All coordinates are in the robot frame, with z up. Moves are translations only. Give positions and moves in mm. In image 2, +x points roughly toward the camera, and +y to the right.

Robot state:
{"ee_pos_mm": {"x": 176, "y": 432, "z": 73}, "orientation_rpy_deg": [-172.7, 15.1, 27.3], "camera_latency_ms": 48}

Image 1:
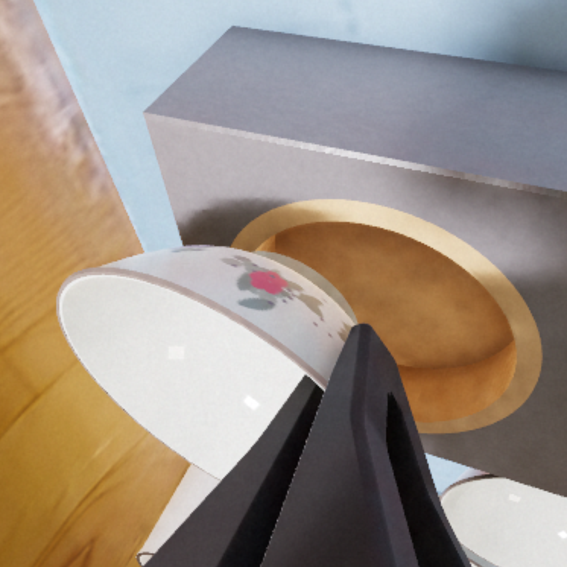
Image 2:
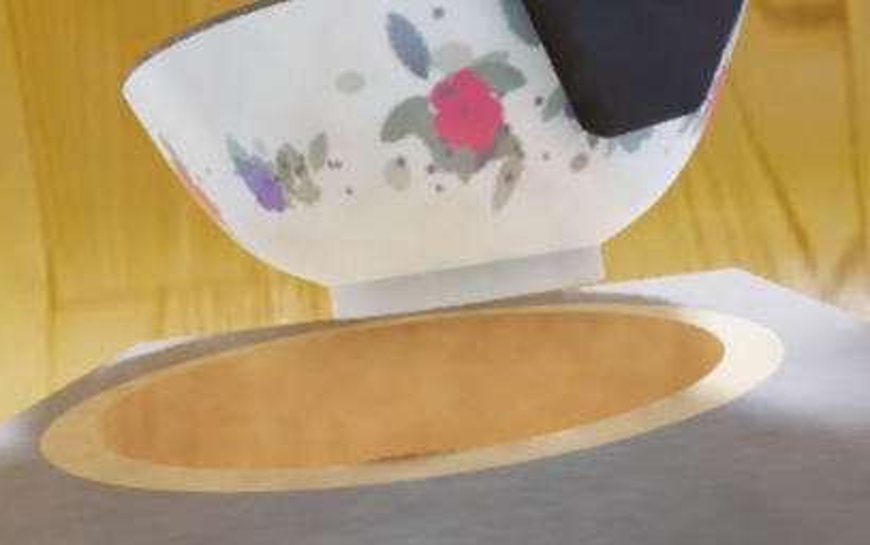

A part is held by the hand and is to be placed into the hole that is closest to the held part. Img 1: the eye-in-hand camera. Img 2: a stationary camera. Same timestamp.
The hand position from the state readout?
{"x": 176, "y": 432, "z": 73}
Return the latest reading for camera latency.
48 ms
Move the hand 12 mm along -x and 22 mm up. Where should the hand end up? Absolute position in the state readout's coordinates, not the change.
{"x": 164, "y": 432, "z": 95}
